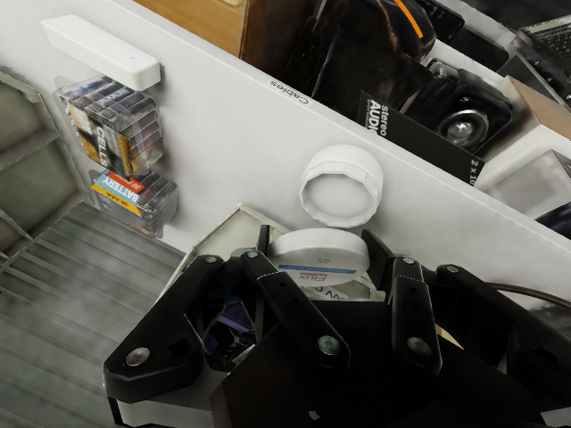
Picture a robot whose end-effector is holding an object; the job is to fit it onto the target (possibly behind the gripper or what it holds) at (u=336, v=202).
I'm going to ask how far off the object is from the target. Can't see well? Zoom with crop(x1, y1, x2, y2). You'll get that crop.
crop(260, 170, 440, 350)
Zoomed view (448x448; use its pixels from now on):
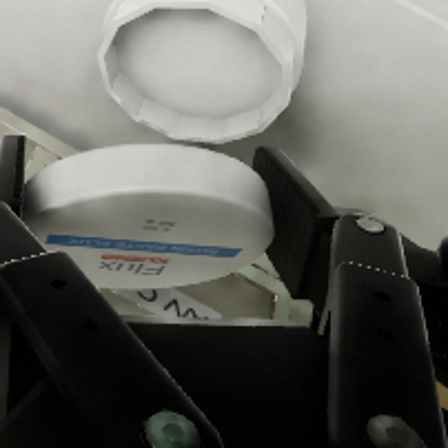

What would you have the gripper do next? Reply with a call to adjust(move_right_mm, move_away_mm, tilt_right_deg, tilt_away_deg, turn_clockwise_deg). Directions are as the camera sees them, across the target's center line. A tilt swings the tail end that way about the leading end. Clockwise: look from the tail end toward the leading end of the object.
adjust(2.9, -6.1, -19, -6, 0)

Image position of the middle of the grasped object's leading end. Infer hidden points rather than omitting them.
(139,203)

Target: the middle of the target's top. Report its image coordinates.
(189,79)

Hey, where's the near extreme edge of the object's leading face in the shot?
(163,140)

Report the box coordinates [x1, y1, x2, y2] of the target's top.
[98, 1, 290, 142]

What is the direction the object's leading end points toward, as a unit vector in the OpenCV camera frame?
[0.01, -0.82, 0.57]

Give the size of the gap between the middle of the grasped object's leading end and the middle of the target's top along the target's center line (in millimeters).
43.1

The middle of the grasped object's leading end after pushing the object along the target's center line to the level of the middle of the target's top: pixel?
(176,90)

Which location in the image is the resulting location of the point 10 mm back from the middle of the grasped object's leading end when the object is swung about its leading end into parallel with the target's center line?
(129,236)
